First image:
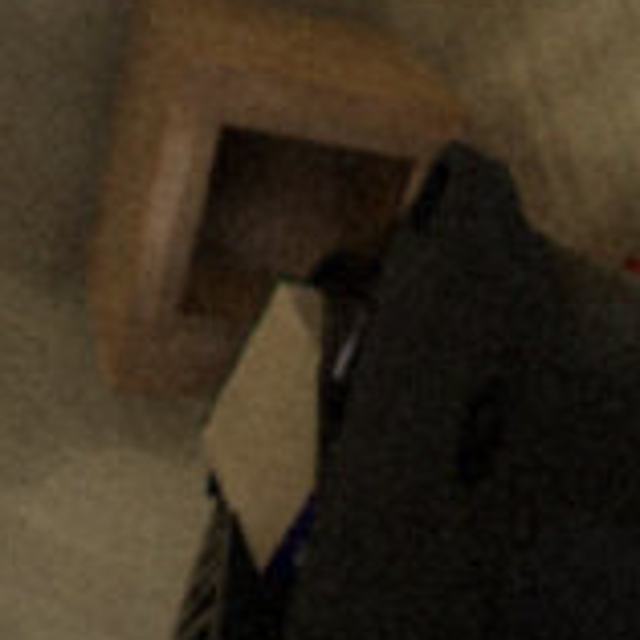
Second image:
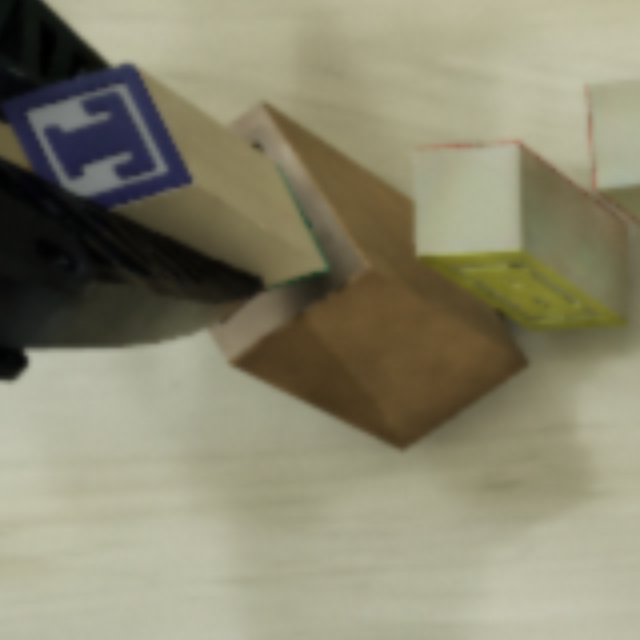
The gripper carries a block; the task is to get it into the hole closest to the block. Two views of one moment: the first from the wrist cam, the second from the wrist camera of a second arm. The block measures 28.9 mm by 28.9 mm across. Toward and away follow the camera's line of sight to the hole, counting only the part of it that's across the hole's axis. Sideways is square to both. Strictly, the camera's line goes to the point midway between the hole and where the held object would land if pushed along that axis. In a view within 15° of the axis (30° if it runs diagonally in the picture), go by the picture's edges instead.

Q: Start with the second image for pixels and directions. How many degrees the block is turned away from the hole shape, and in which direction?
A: 10° clockwise

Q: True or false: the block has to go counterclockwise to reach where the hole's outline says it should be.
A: True.

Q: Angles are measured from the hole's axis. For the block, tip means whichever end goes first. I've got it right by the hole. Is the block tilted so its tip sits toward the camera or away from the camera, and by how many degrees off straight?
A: Tip away from the camera, 8°

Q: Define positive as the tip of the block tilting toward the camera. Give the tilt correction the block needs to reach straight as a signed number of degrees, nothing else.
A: 8

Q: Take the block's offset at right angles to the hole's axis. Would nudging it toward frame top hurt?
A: No

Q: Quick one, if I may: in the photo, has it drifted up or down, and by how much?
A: Down, 2.4 mm

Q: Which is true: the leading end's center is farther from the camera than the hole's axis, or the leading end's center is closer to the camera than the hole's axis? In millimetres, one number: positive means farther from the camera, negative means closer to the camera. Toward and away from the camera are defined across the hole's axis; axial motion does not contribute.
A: -18.0

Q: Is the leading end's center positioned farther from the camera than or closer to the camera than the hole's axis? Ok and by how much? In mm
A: closer, 18.0 mm

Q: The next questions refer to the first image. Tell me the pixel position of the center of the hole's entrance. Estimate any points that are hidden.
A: (296, 237)

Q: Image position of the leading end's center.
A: (318, 370)

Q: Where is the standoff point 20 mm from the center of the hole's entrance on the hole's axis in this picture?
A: (334, 303)

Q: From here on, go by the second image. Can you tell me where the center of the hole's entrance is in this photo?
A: (239, 220)

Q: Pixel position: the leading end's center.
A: (245, 235)

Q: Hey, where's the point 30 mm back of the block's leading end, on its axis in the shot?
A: (95, 140)

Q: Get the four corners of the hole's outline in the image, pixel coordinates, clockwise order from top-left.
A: (161, 206), (257, 140), (318, 235), (221, 301)

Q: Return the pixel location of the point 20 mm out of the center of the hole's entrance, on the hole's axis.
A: (132, 158)

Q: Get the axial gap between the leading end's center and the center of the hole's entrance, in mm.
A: 9.4 mm

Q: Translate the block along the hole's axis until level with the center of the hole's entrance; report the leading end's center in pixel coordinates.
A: (292, 262)

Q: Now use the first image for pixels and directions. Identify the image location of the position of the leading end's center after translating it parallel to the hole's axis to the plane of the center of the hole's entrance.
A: (302, 338)

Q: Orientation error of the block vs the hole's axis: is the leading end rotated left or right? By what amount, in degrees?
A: left, 1°

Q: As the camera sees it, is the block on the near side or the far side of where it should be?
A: the far side
